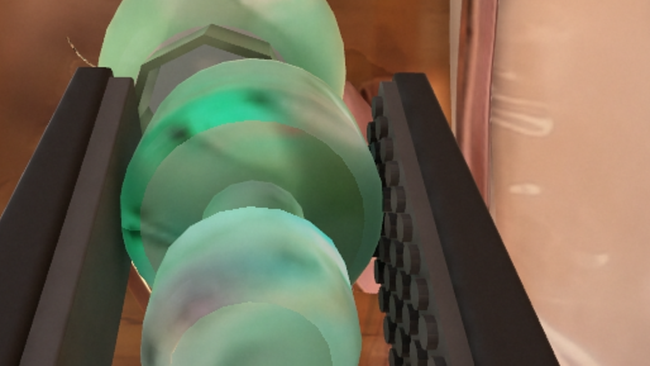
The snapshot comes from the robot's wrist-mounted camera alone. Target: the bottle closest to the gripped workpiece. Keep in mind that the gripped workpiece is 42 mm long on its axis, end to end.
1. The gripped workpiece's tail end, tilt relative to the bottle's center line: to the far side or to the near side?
Far side
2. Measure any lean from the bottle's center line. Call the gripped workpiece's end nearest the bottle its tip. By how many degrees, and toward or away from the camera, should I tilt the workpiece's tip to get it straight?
3.9 degrees, away from the camera.
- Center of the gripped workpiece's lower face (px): (254, 165)
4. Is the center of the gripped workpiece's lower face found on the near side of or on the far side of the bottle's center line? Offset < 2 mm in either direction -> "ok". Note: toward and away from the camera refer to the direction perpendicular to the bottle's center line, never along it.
Far side
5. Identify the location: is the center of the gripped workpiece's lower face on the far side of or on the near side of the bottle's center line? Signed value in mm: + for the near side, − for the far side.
-3.9
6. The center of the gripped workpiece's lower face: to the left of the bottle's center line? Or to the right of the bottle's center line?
Right
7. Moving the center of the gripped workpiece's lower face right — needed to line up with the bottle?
No
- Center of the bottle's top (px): (211, 122)
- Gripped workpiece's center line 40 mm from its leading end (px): (252, 353)
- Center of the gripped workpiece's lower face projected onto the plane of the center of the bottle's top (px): (254, 152)
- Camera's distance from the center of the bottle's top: 9.6 cm
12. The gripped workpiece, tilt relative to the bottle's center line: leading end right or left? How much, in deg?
Left, 1.2°
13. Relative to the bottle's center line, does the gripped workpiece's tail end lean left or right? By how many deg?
Right, 1.2°
